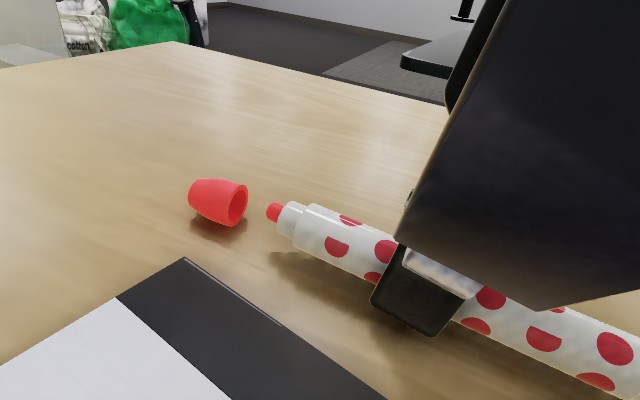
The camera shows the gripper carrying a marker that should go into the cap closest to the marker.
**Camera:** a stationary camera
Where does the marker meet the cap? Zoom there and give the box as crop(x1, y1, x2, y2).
crop(180, 120, 390, 330)
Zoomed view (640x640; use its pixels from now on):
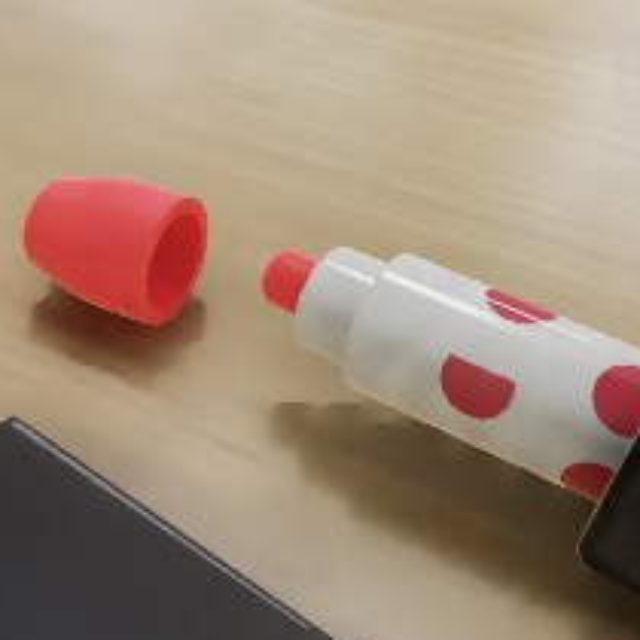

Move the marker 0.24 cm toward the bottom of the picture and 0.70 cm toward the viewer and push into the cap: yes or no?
No. That move goes the wrong way. Swing the marker's rear end 6° toward the top of the picture and 5° away from the viewer, pivoting on its leading end. Shift the marker 0.24 cm toward the bottom of the picture and 0.70 cm away from the viewer. Then push it straight in.
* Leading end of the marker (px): (271, 272)
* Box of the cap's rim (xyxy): [147, 212, 200, 310]
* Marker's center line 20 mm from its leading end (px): (417, 336)
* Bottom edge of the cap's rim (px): (158, 311)
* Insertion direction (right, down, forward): [-0.93, -0.28, 0.22]

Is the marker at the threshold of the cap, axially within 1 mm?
No
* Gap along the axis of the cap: 1.57 cm
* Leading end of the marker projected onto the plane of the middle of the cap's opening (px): (157, 236)
